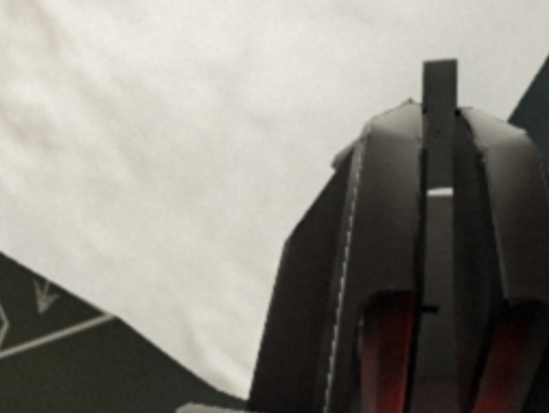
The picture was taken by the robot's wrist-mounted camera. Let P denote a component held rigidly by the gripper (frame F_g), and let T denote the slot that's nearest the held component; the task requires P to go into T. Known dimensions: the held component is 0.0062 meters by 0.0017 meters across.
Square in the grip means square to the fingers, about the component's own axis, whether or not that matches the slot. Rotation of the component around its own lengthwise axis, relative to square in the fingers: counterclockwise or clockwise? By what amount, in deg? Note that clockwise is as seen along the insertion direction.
counterclockwise, 5.6°
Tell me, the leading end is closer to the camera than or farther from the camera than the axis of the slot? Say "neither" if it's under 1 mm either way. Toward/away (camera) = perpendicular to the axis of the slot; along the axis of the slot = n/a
farther
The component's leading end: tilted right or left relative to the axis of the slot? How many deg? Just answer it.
right, 1.5°
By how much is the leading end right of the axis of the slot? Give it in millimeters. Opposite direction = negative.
+2.8
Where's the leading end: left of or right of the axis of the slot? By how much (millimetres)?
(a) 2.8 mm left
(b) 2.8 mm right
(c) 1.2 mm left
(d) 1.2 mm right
b
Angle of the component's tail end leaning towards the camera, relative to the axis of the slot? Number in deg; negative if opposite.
-5.3
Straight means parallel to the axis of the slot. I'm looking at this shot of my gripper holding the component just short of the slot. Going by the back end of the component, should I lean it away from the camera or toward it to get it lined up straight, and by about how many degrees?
Toward the camera, 5.3°
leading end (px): [438, 188]
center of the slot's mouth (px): [419, 309]
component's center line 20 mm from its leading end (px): [438, 79]
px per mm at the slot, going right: 5.5
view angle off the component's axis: 68.0°
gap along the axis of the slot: 20.5 mm
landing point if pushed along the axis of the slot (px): [434, 280]
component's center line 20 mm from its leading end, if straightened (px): [441, 82]
